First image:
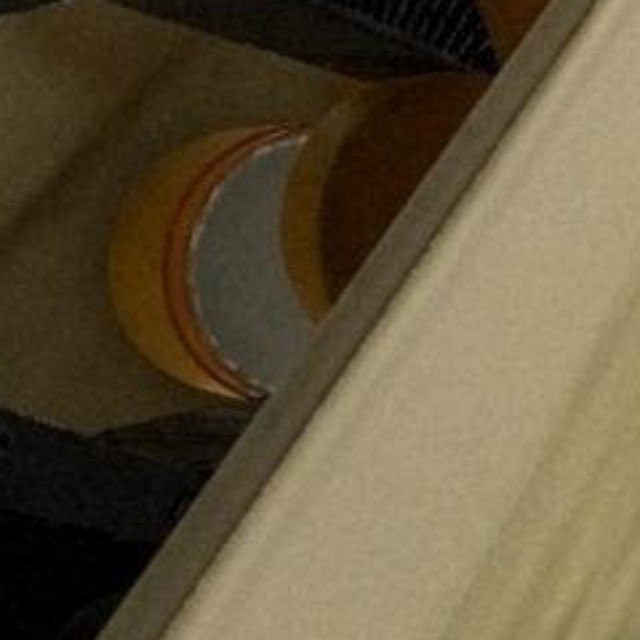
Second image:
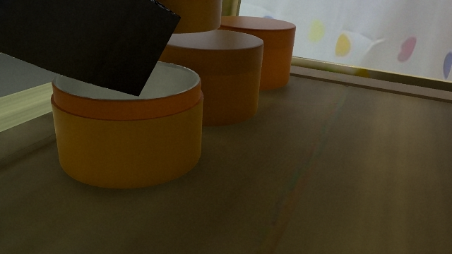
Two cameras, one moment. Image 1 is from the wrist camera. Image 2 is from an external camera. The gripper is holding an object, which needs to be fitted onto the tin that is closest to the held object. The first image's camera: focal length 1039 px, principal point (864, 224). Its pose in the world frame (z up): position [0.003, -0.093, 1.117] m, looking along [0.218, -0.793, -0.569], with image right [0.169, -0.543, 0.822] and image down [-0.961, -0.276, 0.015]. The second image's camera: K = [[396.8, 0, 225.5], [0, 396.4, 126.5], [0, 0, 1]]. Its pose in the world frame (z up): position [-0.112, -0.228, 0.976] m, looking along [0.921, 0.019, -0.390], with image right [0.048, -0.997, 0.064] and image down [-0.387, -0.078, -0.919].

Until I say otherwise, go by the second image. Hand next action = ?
Move the object 6 mm to the left and 8 mm toward the viewer. Then push it straight on.
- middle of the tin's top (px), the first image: (341, 267)
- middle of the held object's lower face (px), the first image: (433, 227)
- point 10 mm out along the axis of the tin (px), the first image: (372, 269)
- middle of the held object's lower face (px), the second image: (146, 20)
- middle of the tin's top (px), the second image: (129, 76)
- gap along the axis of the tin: 18 mm
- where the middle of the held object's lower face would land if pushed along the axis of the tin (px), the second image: (147, 70)
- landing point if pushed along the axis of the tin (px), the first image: (375, 225)
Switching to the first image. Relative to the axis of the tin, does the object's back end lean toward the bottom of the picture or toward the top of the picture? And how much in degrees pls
up, 1°
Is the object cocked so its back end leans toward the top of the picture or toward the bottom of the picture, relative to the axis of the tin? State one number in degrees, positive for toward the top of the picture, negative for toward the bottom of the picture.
1
